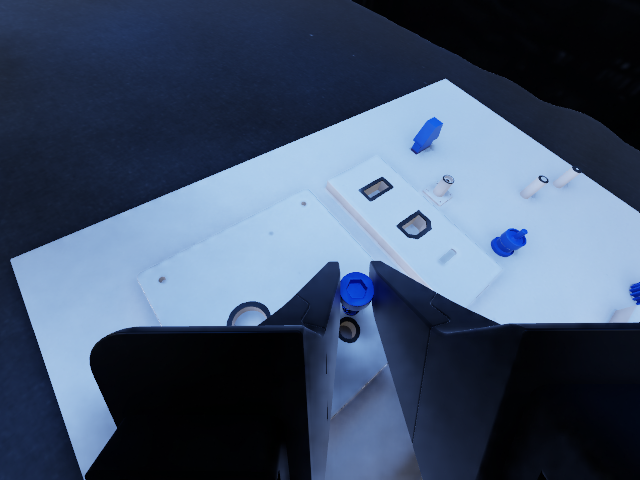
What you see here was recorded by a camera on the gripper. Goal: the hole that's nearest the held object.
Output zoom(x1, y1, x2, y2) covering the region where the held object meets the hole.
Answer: zoom(300, 260, 400, 360)
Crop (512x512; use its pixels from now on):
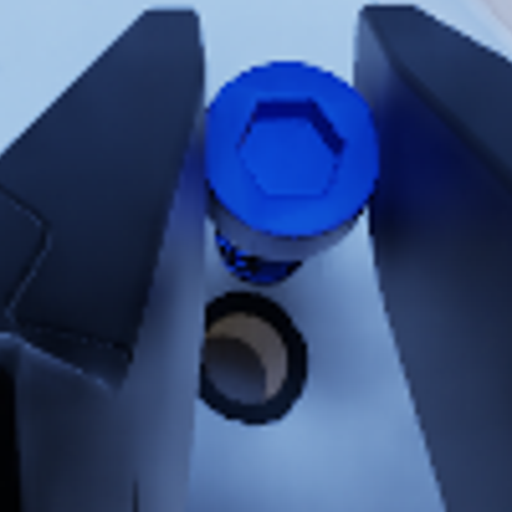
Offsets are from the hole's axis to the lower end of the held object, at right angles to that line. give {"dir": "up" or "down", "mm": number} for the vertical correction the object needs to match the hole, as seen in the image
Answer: {"dir": "down", "mm": 5}
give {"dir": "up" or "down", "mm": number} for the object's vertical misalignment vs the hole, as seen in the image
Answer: {"dir": "up", "mm": 5}
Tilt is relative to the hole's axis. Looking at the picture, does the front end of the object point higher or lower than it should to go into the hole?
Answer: higher
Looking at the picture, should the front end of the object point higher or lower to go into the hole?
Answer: lower
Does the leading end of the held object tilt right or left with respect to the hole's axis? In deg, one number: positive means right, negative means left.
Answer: 10
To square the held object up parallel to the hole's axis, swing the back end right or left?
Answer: Right
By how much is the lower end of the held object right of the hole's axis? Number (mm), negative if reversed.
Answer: -3
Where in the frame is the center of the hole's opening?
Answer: (246, 357)
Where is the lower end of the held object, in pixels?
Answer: (261, 237)
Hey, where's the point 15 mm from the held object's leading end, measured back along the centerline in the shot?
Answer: (273, 193)
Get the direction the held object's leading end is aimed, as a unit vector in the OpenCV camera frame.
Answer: [0.04, 0.45, 0.89]
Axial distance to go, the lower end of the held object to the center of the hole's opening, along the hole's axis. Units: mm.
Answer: 22 mm
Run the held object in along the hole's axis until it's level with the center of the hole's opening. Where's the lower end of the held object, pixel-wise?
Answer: (212, 301)
